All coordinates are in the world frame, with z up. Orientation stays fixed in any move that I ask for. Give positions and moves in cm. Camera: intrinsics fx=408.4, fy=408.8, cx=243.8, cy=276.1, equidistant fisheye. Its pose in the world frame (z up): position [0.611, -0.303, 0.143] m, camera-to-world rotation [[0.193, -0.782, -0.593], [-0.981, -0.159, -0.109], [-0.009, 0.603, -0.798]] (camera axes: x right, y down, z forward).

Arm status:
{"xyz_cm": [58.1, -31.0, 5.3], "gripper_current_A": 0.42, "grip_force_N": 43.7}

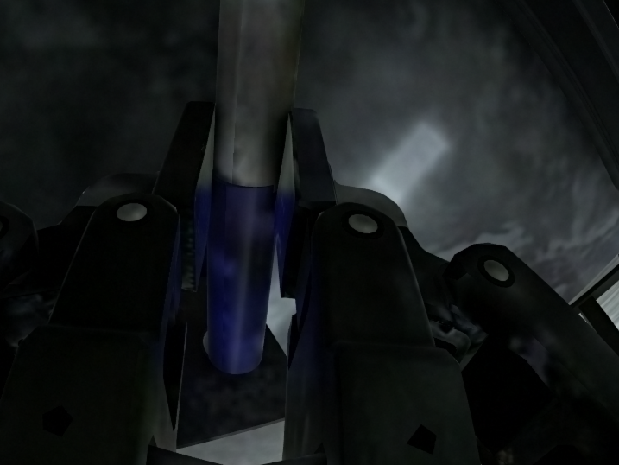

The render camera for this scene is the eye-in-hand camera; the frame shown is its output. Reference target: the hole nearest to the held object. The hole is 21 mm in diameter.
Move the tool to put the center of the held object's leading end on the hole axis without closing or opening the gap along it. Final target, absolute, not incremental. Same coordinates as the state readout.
[58.1, -31.0, 4.2]
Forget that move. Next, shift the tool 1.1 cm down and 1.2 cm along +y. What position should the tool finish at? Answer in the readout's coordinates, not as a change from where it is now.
[58.1, -29.8, 4.2]
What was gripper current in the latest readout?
0.42 A
